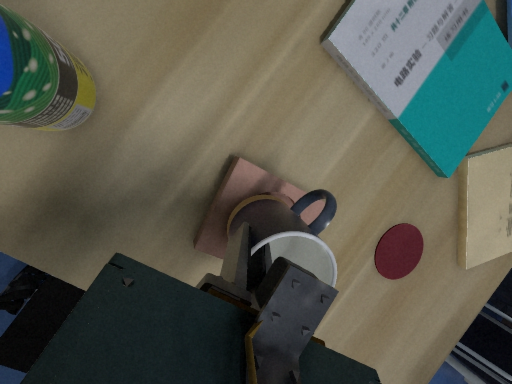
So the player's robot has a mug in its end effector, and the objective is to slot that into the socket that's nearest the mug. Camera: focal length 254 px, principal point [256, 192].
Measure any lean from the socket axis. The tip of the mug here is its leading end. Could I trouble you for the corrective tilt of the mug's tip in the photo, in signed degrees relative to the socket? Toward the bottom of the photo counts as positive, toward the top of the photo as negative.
+4°
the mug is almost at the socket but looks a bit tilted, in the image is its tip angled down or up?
its tip is angled up.
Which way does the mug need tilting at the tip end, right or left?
Left
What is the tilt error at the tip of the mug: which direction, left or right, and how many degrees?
Right, 6°
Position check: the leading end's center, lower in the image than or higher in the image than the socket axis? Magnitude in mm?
0.1 mm lower
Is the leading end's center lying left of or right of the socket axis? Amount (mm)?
12.2 mm left
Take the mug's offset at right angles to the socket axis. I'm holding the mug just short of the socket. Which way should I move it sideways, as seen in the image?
Right.
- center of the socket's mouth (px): [269, 224]
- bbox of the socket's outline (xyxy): [236, 191, 300, 256]
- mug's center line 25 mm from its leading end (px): [266, 237]
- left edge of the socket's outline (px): [236, 228]
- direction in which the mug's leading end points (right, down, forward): [-0.17, -0.25, 0.95]
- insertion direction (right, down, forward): [-0.28, -0.18, 0.94]
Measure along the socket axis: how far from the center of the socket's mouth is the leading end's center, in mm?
Hard to tell at this size: about 0 to 17 mm. A closer look would settle it.
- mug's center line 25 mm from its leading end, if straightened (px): [268, 235]
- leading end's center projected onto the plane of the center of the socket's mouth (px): [259, 225]
